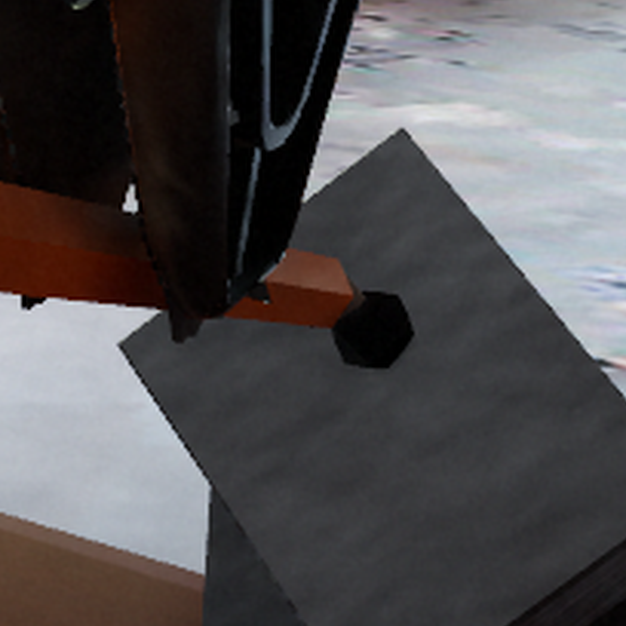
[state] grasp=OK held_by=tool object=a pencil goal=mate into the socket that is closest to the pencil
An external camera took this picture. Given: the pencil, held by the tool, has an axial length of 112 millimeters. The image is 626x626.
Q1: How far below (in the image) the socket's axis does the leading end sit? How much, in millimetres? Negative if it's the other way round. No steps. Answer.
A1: 0.5

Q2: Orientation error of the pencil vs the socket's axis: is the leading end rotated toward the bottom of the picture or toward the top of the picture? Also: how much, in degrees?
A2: up, 10.5°

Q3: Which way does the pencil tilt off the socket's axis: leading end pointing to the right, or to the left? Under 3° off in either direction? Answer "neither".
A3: right

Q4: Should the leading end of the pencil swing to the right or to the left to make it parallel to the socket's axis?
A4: left

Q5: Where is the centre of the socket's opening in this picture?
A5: [371, 329]

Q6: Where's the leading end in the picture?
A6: [367, 300]

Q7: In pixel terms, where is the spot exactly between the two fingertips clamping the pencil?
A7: [142, 270]

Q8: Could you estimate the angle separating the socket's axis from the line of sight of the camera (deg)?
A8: 17.3°

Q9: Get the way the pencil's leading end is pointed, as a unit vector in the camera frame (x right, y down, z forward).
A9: [0.42, 0.12, 0.90]

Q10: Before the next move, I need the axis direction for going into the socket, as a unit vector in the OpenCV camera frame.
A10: [0.33, 0.31, 0.89]

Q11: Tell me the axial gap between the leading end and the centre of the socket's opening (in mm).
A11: 15.1 mm

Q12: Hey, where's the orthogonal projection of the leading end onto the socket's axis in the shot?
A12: [343, 298]

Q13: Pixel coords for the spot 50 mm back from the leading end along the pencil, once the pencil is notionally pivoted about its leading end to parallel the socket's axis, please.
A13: [239, 150]

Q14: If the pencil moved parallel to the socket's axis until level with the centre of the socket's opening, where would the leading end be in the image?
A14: [394, 331]
